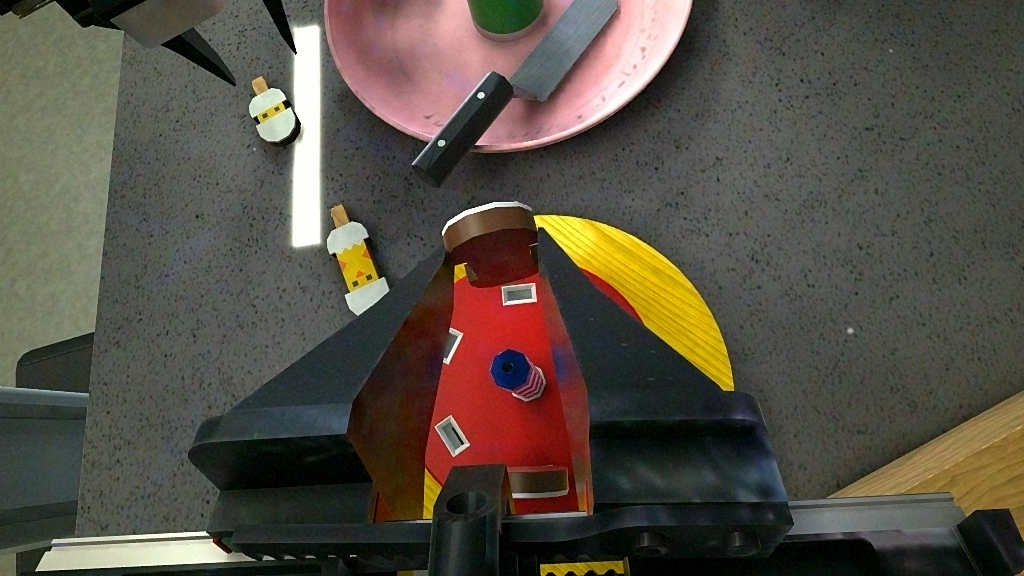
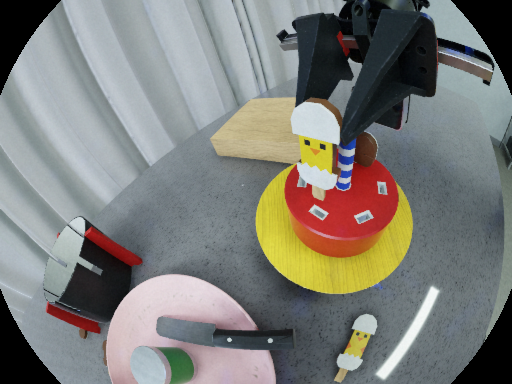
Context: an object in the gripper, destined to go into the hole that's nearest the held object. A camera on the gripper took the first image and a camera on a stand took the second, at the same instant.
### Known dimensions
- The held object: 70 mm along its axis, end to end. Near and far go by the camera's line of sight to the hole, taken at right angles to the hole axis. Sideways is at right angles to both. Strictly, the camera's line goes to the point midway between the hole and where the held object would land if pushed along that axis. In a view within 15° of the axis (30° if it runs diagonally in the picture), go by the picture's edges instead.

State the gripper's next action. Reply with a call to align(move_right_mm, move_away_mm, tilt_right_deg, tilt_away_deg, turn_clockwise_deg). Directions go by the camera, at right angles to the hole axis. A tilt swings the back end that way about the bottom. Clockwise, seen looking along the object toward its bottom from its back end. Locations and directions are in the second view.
align(0.1, 0.3, -1, -2, 9)
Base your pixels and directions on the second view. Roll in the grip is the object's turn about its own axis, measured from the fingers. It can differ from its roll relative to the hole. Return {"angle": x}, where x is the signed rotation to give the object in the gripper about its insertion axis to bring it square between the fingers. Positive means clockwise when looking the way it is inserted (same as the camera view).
{"angle": 11}
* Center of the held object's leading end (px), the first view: [513, 282]
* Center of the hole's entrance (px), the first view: [519, 294]
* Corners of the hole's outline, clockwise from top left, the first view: [504, 288], [532, 285], [534, 299], [505, 302]
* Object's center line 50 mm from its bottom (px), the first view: [494, 242]
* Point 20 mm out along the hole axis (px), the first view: [513, 281]
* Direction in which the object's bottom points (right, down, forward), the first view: [0.11, 0.22, 0.97]
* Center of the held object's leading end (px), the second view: [318, 198]
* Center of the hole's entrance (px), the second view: [318, 212]
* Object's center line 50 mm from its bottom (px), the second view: [317, 136]
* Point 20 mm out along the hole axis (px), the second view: [318, 196]
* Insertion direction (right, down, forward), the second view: [0.25, 0.64, 0.72]
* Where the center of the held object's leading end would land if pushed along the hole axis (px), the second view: [318, 212]
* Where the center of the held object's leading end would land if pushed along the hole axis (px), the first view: [518, 293]
